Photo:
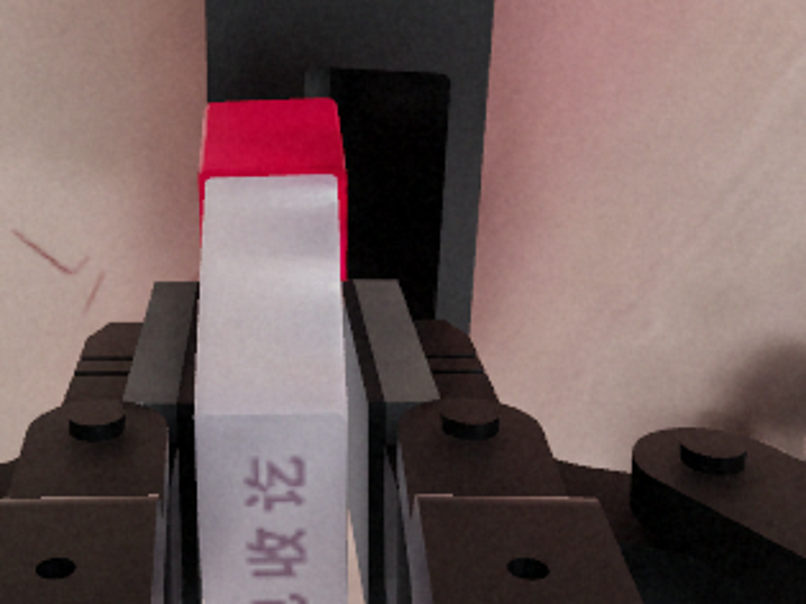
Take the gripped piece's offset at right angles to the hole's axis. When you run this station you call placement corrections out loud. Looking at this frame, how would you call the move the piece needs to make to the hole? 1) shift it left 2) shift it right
2

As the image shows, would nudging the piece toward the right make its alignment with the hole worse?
No

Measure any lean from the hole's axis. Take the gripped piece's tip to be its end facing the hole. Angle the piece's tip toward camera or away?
toward

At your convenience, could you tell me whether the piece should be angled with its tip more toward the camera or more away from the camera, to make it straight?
Toward

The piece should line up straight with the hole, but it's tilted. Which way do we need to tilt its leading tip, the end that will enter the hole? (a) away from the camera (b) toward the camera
b

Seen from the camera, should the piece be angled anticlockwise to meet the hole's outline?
No

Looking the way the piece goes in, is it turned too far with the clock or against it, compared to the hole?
Against it

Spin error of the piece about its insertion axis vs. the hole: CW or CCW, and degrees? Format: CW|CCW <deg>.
CCW 2

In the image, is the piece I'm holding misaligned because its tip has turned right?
No

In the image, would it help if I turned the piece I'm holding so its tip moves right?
Yes

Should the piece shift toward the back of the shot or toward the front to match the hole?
Toward the front
